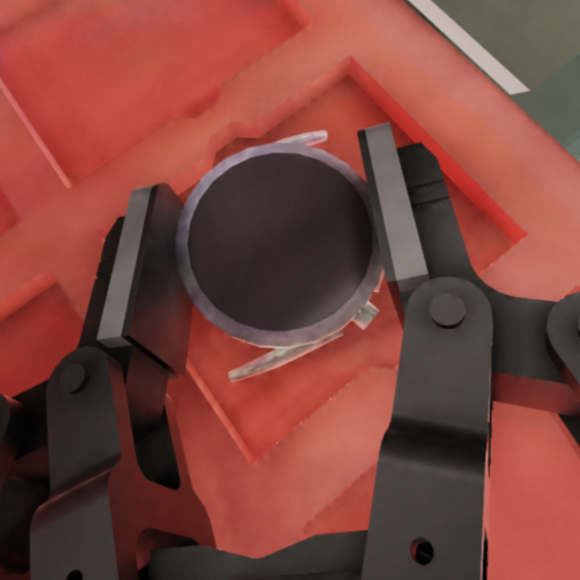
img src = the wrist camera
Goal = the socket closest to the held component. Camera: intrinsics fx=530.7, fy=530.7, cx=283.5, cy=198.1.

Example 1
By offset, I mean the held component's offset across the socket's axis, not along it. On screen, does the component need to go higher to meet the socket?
Yes
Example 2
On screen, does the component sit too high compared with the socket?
No
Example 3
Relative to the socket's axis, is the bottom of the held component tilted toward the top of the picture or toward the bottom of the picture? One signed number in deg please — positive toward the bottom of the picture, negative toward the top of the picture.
0.6
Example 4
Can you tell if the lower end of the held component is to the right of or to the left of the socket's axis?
Left
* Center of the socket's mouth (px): [307, 233]
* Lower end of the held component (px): [282, 249]
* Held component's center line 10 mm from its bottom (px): [279, 237]
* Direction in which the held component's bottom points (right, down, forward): [0.06, 0.35, 0.93]
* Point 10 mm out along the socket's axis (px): [306, 222]
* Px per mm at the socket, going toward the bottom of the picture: 3.6
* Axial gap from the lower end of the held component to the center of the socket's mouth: 17.5 mm
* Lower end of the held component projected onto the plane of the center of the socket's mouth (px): [286, 265]
